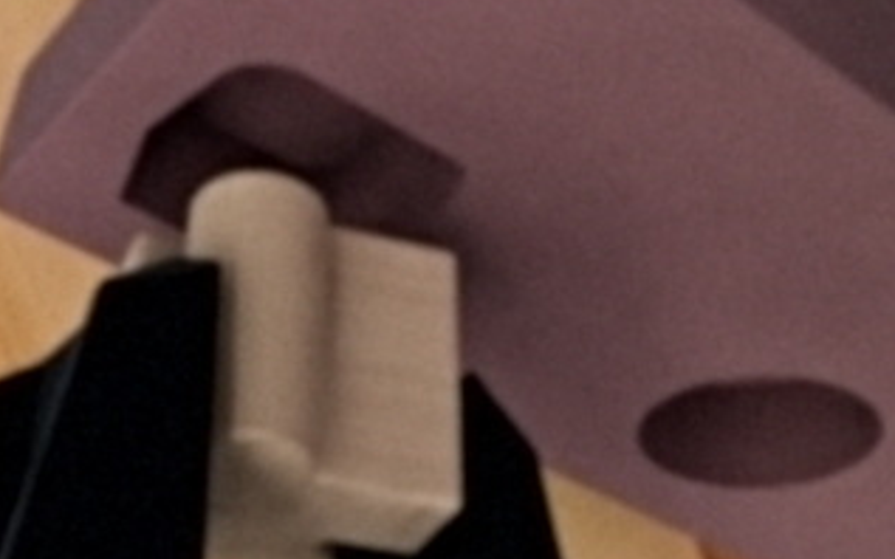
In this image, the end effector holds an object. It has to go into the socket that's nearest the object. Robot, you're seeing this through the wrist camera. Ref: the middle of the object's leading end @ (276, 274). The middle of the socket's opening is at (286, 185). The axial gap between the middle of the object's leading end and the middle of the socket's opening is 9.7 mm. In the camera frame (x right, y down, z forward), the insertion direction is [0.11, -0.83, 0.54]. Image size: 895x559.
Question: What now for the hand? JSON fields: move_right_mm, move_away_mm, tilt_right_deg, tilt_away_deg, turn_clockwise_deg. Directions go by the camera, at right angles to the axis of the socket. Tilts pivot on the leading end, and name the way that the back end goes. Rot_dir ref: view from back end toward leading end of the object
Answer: {"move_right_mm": -0.4, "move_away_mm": -1.6, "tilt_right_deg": -4, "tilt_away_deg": 0, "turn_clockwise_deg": 0}
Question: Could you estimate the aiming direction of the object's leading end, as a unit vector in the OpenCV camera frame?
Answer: [0.04, -0.84, 0.54]
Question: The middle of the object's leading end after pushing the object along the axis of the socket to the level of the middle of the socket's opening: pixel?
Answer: (288, 195)
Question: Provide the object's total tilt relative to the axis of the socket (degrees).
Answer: 4
